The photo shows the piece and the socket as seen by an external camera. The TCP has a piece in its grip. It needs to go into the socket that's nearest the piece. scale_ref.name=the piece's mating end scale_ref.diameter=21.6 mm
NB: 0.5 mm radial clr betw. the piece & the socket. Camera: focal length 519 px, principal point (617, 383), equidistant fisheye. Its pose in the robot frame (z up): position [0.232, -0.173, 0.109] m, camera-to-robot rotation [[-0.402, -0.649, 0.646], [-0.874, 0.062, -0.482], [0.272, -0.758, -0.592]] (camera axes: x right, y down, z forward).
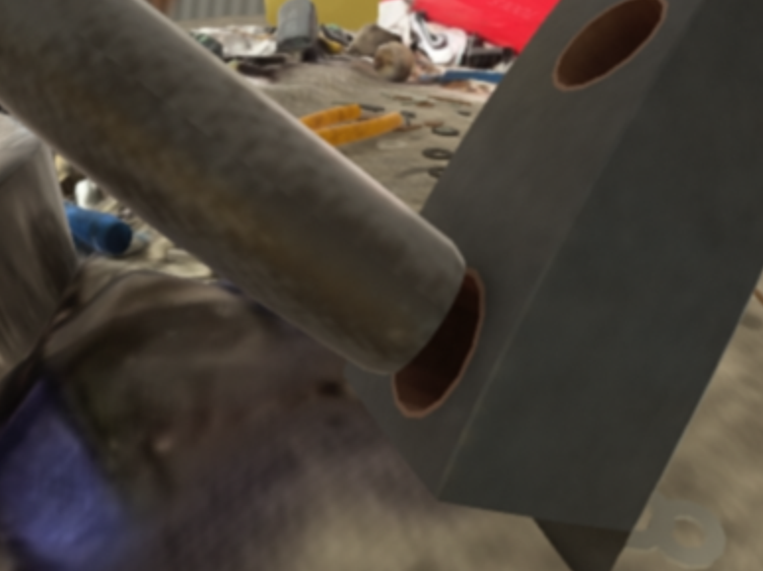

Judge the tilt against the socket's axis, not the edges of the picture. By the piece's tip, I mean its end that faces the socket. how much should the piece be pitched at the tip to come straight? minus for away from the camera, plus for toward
-8°
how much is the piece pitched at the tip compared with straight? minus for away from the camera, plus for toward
+8°
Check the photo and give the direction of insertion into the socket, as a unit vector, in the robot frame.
[0.05, -0.86, -0.50]
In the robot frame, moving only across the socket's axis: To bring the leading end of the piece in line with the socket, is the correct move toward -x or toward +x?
+x
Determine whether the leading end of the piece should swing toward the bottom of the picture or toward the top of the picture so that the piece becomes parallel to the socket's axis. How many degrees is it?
10 deg up
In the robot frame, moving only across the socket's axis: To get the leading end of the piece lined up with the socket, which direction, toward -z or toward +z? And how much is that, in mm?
3.1 mm -z
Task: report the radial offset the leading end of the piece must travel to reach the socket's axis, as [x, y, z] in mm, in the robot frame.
[1.1, 1.8, -3.1]
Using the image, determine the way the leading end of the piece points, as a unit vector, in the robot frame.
[-0.16, -0.81, -0.57]
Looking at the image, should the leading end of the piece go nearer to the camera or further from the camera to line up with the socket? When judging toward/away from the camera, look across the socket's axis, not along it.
further
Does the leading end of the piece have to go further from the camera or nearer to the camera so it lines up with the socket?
further
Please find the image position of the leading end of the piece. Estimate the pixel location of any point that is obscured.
(420, 314)
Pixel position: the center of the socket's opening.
(433, 339)
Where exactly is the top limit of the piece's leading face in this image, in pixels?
(461, 254)
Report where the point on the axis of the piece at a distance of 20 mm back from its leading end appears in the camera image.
(308, 234)
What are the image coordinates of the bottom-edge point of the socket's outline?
(404, 408)
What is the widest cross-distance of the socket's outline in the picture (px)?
148
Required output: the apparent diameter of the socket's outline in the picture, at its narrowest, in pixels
67
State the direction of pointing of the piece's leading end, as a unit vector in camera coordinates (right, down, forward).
[0.62, 0.48, 0.62]
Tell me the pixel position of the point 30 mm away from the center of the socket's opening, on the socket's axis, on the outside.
(253, 260)
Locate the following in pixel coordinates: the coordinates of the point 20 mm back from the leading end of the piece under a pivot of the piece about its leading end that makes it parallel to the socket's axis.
(298, 257)
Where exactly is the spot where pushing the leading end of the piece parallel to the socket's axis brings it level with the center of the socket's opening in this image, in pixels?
(447, 326)
